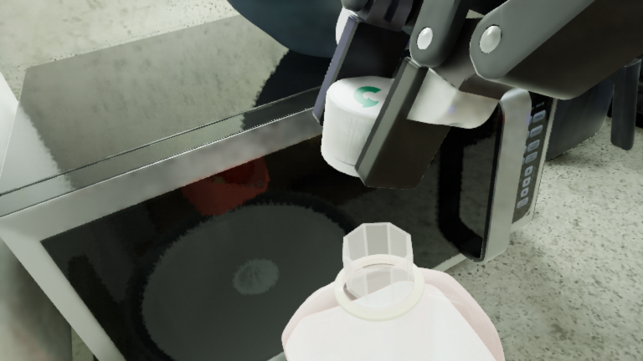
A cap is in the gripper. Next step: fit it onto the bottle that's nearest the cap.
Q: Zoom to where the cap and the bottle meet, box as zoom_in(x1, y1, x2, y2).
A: zoom_in(250, 60, 500, 310)
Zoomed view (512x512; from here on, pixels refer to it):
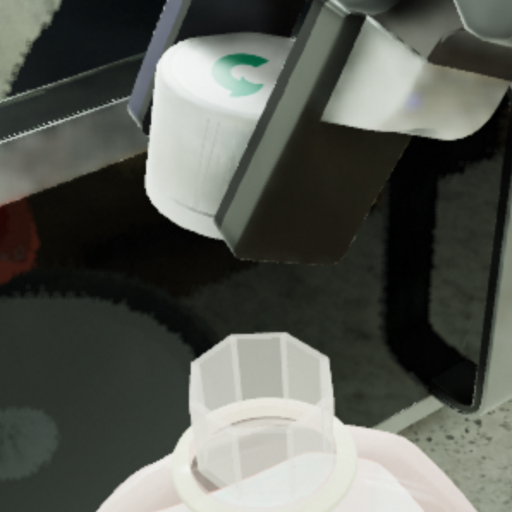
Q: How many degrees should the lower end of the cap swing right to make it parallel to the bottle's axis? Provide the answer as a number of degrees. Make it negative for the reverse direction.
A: +10
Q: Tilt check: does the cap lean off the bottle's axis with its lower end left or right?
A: Left
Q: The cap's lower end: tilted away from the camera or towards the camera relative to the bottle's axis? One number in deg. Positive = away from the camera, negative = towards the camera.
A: +4
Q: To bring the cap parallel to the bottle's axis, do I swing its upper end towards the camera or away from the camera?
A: Away
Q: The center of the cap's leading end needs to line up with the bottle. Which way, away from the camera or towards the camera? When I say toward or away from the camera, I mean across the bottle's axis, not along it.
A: Towards
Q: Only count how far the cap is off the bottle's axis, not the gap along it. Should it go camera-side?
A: Yes.
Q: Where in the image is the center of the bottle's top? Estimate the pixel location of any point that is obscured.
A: (259, 380)
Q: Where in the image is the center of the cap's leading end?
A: (240, 190)
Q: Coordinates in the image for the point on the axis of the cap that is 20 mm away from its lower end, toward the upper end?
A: (254, 86)
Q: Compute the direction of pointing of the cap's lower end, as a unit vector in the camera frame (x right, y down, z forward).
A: [-0.04, 0.77, 0.64]
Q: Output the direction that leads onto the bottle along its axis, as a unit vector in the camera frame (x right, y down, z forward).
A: [0.13, 0.81, 0.58]
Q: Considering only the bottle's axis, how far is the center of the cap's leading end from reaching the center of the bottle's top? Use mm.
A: 26.0 mm
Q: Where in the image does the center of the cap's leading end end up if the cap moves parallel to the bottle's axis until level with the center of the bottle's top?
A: (248, 308)
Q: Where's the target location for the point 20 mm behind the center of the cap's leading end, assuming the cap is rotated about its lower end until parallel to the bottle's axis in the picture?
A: (232, 82)
